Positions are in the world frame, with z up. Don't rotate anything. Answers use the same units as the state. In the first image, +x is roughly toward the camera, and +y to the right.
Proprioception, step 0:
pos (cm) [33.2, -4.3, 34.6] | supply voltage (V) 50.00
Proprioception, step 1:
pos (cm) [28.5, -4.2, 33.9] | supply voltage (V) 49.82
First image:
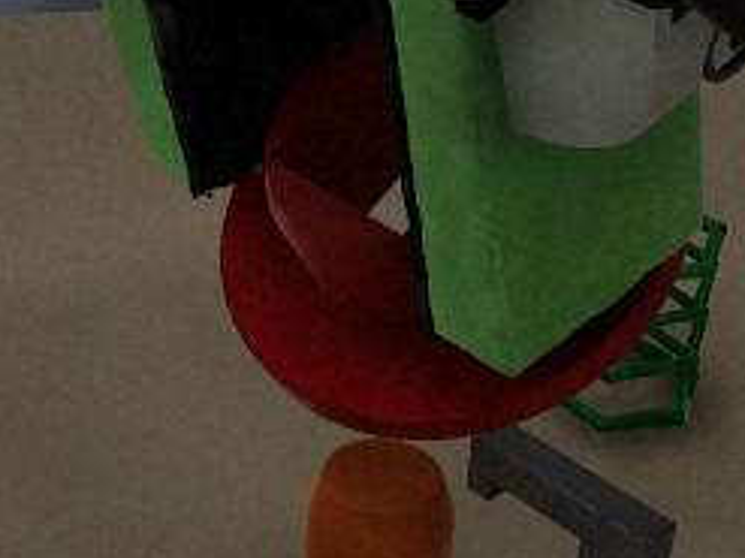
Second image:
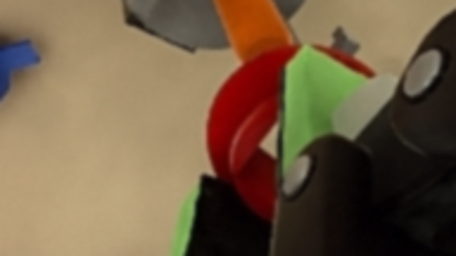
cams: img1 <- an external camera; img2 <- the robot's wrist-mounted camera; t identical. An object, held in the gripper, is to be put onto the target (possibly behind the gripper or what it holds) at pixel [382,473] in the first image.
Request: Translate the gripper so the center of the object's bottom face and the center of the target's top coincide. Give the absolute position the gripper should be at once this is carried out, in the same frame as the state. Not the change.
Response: [28.6, -4.6, 31.2]
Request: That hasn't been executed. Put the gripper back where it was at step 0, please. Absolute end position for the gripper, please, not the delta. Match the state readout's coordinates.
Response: [33.2, -4.3, 34.6]
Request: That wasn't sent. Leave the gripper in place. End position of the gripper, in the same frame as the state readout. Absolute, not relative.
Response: [28.5, -4.2, 33.9]
